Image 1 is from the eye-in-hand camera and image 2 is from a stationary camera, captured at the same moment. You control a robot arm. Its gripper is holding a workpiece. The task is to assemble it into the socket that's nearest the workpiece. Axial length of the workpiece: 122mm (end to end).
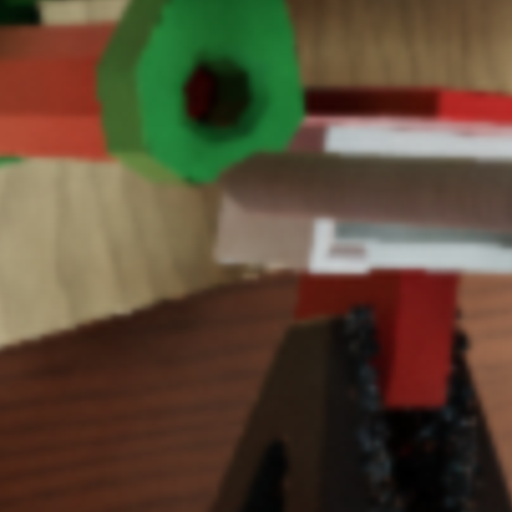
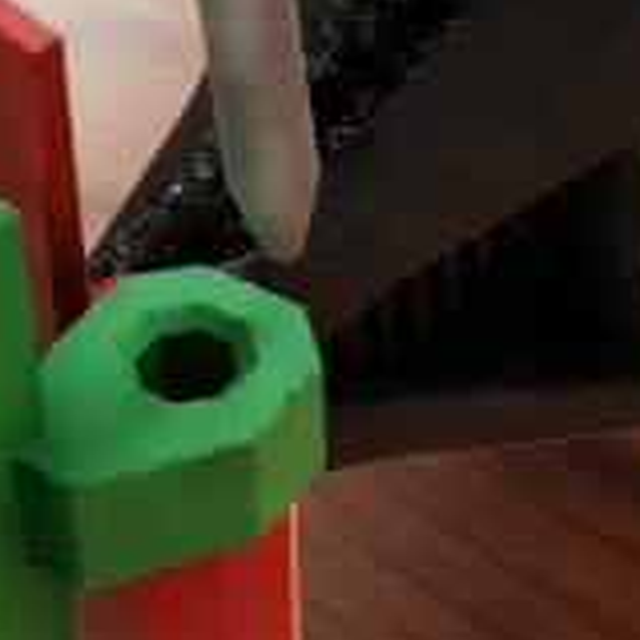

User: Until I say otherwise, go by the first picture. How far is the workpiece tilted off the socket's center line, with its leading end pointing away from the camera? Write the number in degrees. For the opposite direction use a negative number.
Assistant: -8.7
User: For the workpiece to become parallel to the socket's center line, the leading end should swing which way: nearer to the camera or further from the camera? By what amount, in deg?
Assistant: 8.7° further
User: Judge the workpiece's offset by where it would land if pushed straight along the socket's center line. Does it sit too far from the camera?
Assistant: No.
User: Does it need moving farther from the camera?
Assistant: Yes.
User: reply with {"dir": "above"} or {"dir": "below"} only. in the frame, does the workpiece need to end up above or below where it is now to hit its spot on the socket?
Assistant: {"dir": "above"}
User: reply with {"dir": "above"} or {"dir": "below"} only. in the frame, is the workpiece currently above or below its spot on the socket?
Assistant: {"dir": "below"}
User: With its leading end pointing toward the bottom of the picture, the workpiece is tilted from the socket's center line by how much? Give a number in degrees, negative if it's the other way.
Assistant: -0.4
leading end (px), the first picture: (225, 180)
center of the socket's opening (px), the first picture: (223, 93)
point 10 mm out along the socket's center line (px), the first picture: (270, 92)
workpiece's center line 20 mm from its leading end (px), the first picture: (355, 187)
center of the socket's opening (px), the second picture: (185, 352)
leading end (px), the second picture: (284, 254)
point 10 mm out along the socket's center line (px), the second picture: (177, 237)
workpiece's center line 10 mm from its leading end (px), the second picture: (264, 126)
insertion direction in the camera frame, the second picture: [0.12, 0.79, 0.60]
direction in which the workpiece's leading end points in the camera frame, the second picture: [0.20, 0.85, 0.49]
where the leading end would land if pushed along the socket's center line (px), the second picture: (285, 300)
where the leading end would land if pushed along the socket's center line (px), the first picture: (206, 179)
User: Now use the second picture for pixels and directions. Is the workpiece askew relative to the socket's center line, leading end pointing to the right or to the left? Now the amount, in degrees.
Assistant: 5.4° right
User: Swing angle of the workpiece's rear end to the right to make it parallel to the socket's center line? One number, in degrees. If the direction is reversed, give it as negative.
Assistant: 5.4
